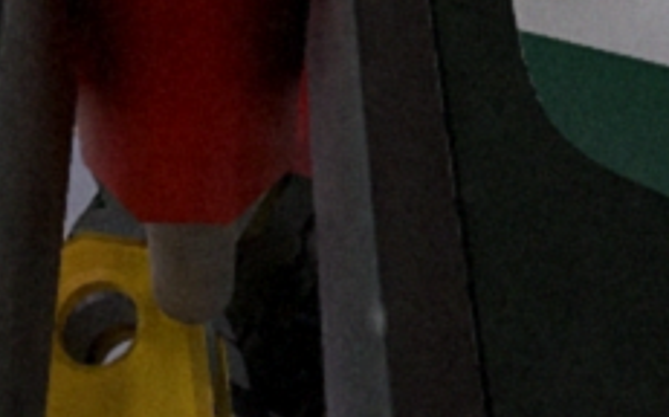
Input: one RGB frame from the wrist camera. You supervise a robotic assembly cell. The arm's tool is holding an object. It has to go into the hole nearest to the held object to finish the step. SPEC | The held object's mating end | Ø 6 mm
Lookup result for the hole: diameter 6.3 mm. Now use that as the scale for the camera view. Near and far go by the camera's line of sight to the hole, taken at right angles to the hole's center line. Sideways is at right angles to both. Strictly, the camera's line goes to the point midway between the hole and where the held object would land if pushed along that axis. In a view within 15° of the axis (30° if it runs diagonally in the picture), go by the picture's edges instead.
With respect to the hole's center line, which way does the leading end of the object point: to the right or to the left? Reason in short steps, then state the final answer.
Leading end at (193, 296)
30 mm back along its center line: (187, 94)
If it were straight, that would be at (108, 103)
The difference has a component of 73.3 px to the right
At about 17.91 px/mm, that's 73.3 / 17.91 = 4.1 mm
Its back end leans asin(4.1 / 30) = 8° that way, so its leading end points to the left
So: left
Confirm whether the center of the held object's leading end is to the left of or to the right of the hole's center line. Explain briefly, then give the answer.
Leading end at (193, 296), hole at (95, 320)
Gap along the axis ≈ 2.7 mm
Pushed straight in, it lands at (198, 309)
Its miss has a component of 96.7 px to the right
Scale that way ≈ 13.46 px/mm
Offset = 96.7 / 13.46 = 7.2 mm
So: right
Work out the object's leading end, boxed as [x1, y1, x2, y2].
[157, 261, 229, 332]
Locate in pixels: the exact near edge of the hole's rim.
(114, 357)
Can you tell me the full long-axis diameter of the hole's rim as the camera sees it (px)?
90
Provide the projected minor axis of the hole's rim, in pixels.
79
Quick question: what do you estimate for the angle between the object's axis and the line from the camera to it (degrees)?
21
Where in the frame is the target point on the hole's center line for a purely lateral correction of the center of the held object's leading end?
(87, 307)
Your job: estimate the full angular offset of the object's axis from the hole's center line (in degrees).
9
